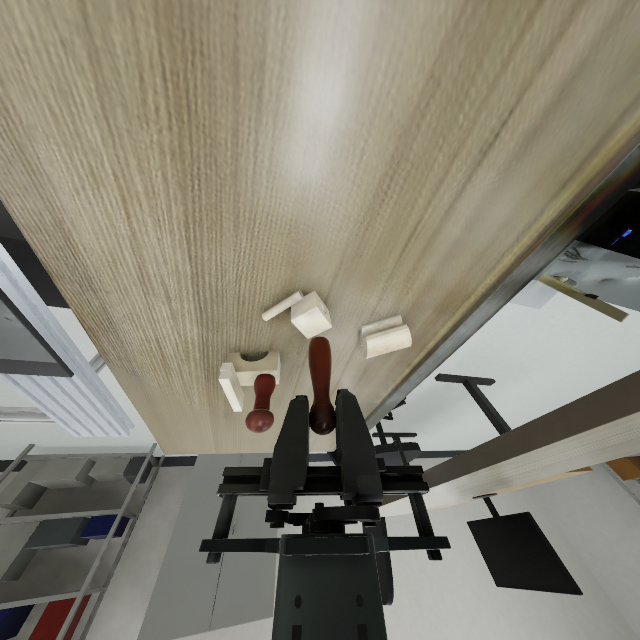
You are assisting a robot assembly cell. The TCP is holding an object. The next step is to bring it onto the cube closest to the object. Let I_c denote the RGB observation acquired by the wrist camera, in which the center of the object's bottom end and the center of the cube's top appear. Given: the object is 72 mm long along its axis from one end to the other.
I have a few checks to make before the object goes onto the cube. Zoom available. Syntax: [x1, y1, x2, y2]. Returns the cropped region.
[260, 270, 400, 410]
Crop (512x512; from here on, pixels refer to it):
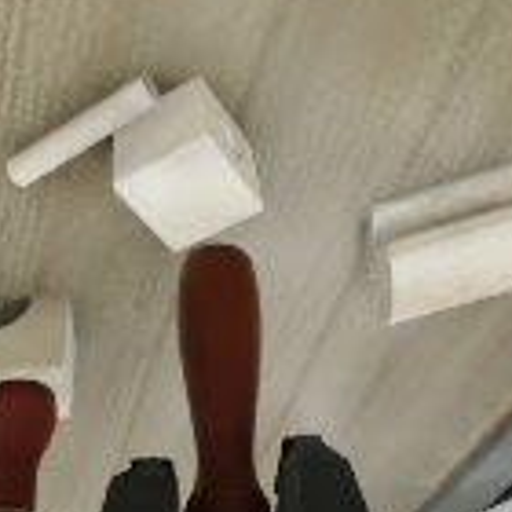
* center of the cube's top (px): (189, 199)
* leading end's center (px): (217, 266)
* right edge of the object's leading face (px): (253, 264)
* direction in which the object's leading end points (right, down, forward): [-0.03, -0.66, 0.75]
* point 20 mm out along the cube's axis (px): (195, 255)
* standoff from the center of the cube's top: 21.9 mm
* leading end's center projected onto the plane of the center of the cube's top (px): (209, 205)
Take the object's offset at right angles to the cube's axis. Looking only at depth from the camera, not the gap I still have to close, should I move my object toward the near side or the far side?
Toward the near side.
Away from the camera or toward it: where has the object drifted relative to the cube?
Away from it
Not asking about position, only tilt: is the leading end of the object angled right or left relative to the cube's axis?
right
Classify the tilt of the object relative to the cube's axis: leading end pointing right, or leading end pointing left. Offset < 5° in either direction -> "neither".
neither
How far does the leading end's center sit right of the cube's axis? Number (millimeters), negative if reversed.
4.9
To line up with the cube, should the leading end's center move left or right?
left
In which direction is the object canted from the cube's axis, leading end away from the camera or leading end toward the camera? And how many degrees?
toward, 1°
